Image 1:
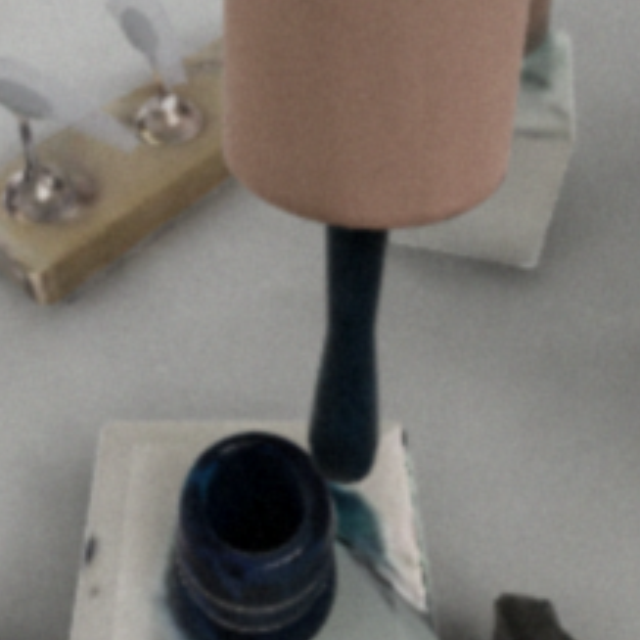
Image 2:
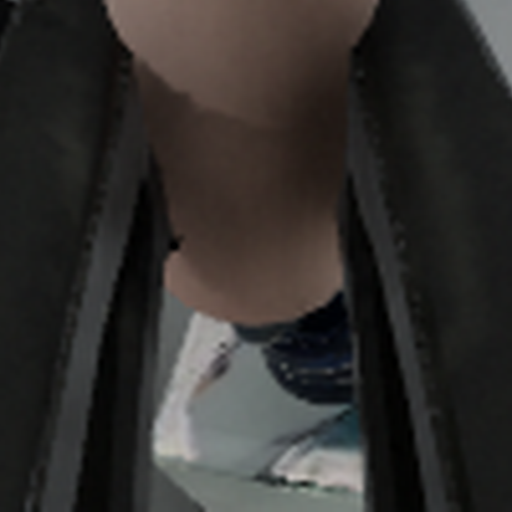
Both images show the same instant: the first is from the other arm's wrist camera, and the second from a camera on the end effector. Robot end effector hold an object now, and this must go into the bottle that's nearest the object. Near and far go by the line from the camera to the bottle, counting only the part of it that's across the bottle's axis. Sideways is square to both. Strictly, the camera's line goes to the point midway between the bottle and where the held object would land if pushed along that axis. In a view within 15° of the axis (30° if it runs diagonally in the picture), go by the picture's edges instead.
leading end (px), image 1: (341, 468)
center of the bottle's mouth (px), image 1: (255, 496)
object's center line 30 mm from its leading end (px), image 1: (367, 67)
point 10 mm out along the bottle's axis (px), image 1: (255, 422)
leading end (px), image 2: (259, 326)
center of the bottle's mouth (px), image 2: (310, 293)
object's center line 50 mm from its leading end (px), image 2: (247, 80)
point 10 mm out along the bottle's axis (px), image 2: (284, 251)
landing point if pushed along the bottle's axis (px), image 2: (277, 350)
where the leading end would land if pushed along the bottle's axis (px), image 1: (335, 513)
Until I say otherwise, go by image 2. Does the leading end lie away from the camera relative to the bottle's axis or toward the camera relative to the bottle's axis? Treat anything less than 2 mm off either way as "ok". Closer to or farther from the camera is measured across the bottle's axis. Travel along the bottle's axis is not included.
toward
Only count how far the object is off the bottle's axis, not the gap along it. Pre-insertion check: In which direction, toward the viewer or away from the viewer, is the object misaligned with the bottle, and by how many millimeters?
Toward the viewer, 3.3 mm
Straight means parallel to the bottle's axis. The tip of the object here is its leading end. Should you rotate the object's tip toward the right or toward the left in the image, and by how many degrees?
Toward the right, 9°
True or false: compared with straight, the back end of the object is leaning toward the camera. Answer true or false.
true
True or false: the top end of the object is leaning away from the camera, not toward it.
False
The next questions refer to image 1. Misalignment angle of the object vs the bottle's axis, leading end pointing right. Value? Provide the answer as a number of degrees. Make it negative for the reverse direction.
1
